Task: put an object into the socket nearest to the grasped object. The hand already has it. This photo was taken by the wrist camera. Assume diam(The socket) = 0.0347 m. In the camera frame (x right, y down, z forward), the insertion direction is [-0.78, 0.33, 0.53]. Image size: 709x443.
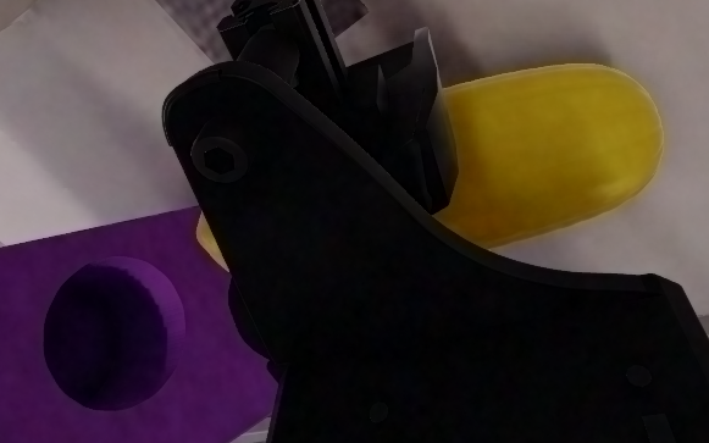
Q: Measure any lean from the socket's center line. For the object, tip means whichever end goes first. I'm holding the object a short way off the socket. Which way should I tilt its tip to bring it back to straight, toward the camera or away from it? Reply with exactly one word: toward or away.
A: away
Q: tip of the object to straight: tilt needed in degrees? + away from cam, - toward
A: +24°
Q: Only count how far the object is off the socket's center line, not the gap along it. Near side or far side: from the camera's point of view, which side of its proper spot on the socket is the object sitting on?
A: Far side
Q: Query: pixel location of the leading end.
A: (198, 236)
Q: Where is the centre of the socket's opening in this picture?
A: (121, 329)
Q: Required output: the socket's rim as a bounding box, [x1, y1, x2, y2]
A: [43, 256, 185, 410]
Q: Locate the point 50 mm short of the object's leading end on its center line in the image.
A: (423, 177)
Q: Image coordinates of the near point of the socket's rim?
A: (45, 359)
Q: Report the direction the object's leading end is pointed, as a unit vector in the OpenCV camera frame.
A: [-0.95, 0.26, 0.16]
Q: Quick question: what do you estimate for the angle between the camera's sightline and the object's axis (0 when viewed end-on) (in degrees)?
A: 62°
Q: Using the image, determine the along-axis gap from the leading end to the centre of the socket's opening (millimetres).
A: 31.3 mm
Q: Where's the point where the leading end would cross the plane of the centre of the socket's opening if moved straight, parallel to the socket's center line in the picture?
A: (120, 267)
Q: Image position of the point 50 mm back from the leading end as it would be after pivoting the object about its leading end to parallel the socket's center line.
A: (380, 164)
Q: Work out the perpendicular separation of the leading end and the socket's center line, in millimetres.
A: 14.6 mm
